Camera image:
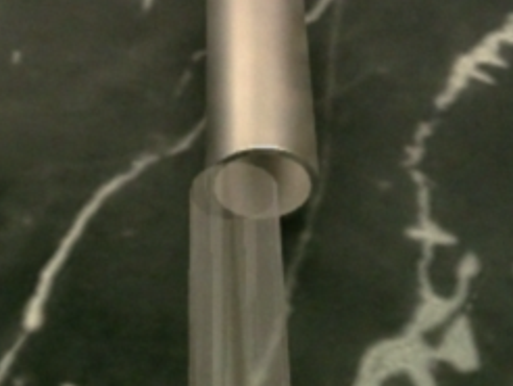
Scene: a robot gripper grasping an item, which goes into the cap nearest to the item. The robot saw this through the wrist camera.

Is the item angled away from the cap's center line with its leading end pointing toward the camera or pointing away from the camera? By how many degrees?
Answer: toward, 1°

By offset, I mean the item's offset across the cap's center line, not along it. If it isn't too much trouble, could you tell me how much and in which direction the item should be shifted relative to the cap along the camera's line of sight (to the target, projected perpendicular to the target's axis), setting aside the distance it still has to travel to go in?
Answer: 2.5 mm away from the camera

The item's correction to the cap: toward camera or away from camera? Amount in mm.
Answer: Away from camera, 2.5 mm.
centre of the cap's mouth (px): (262, 186)
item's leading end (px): (233, 191)
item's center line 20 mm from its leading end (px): (237, 337)
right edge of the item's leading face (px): (278, 190)
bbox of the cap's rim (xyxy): [214, 154, 310, 218]
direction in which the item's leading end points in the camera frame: [0.00, -0.66, 0.76]
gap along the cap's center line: 2.7 mm
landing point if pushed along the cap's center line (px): (233, 174)
